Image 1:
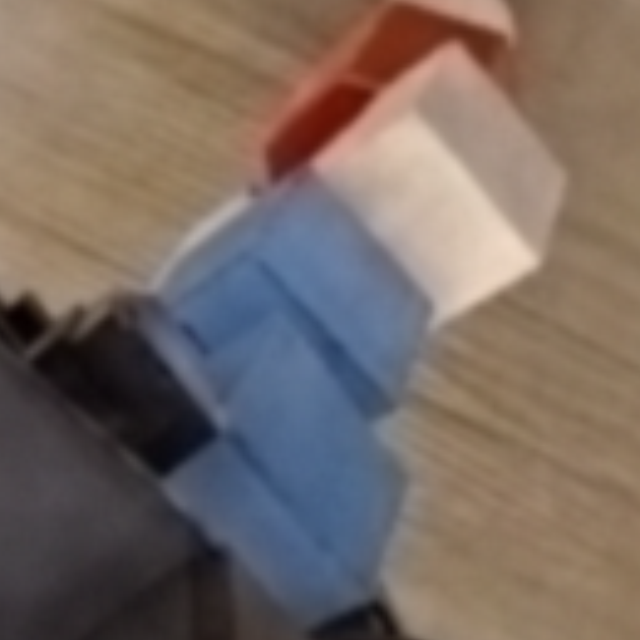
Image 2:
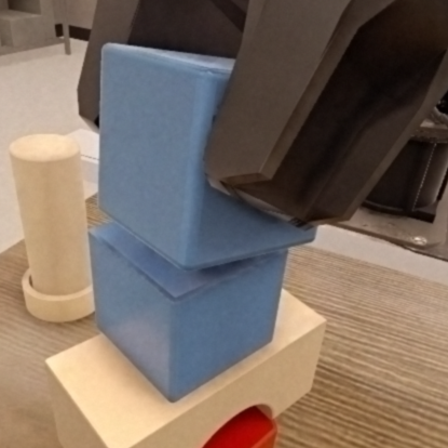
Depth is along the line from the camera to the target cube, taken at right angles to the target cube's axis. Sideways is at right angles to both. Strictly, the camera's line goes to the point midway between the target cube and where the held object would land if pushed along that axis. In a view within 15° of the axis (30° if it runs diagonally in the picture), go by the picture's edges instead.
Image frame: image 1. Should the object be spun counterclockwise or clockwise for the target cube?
Counterclockwise

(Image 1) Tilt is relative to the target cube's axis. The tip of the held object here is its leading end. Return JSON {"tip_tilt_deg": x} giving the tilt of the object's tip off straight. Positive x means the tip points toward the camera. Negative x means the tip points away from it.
{"tip_tilt_deg": -9.8}

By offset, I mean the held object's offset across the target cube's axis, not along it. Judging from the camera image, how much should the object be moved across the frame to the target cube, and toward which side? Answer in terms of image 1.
5.7 mm toward the left

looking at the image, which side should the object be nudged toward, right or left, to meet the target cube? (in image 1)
left

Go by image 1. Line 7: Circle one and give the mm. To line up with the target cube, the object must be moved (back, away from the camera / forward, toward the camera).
Forward, toward the camera, 3.9 mm

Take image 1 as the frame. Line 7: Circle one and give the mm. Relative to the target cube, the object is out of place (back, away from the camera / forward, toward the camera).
Back, away from the camera, 3.9 mm
